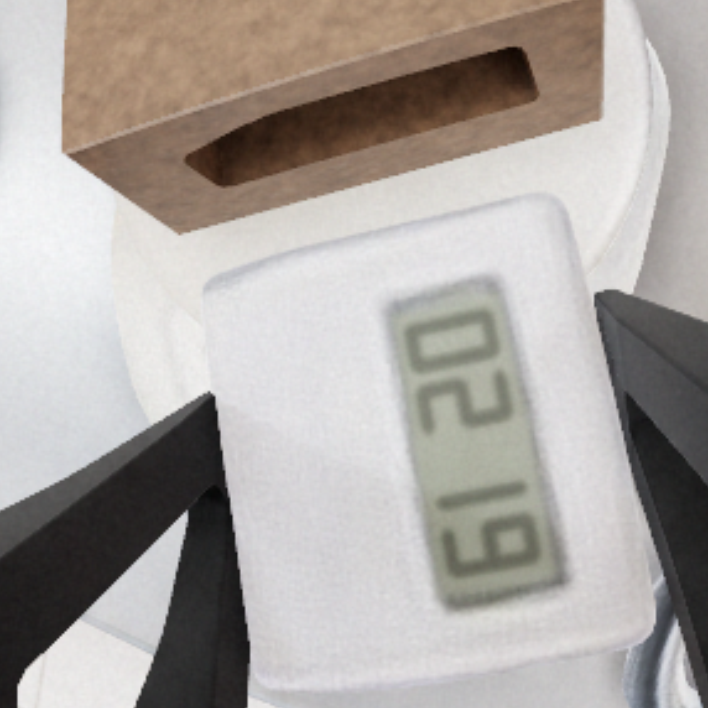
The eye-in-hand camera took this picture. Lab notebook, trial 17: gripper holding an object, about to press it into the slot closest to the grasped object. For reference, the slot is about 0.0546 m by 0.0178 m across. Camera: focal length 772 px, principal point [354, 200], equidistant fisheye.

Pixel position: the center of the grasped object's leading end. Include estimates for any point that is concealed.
[381, 241]

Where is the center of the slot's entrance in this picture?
[358, 121]

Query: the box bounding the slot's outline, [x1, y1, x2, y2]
[184, 47, 539, 184]

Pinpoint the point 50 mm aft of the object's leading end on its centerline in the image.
[447, 601]

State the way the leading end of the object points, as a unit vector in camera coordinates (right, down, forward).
[-0.17, -0.92, 0.35]

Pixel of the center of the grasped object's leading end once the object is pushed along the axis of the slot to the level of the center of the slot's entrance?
[358, 126]

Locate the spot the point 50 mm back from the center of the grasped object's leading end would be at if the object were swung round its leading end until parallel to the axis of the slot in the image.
[448, 604]

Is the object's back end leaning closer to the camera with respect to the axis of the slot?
no

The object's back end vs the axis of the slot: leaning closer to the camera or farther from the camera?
farther

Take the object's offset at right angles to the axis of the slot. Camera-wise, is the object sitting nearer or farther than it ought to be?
farther
